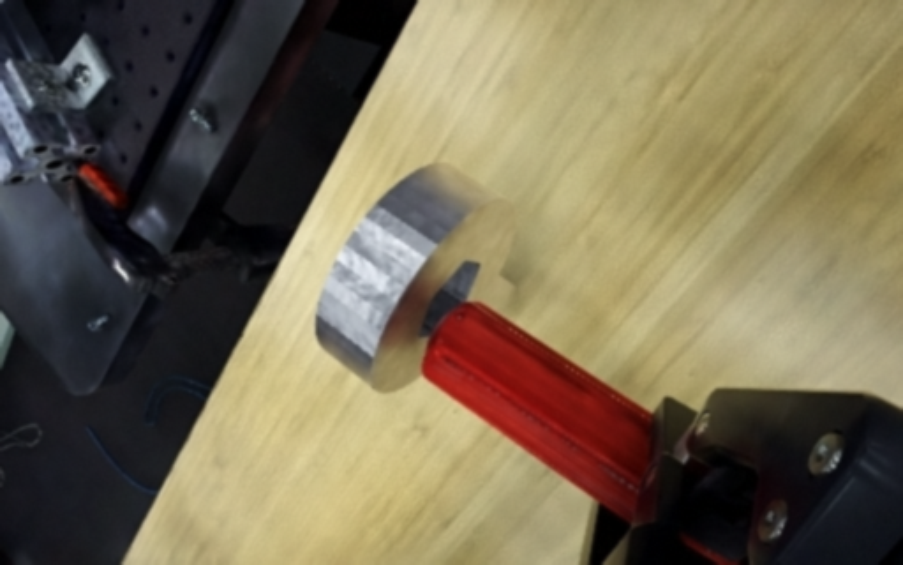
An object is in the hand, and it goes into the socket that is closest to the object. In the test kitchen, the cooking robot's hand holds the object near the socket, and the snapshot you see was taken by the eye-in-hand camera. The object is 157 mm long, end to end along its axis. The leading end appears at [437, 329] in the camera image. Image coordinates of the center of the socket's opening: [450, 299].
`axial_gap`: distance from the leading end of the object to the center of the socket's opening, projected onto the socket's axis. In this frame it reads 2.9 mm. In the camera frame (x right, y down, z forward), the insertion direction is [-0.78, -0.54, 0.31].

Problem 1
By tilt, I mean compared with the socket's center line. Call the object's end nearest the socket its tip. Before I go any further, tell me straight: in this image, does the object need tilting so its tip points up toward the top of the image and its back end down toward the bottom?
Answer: Yes
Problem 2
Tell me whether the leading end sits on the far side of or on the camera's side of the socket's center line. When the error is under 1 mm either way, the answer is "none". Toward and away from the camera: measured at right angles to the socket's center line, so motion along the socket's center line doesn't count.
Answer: Camera's side
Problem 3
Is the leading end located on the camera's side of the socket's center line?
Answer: Yes
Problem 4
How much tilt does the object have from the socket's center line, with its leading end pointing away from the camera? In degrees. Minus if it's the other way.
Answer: -2
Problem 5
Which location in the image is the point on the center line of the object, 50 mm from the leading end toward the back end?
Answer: [583, 428]
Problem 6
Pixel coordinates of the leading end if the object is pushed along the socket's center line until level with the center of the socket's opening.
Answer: [429, 323]
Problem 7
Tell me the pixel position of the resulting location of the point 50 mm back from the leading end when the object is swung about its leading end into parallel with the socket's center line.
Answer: [580, 432]
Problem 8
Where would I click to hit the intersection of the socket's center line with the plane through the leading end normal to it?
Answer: [457, 305]
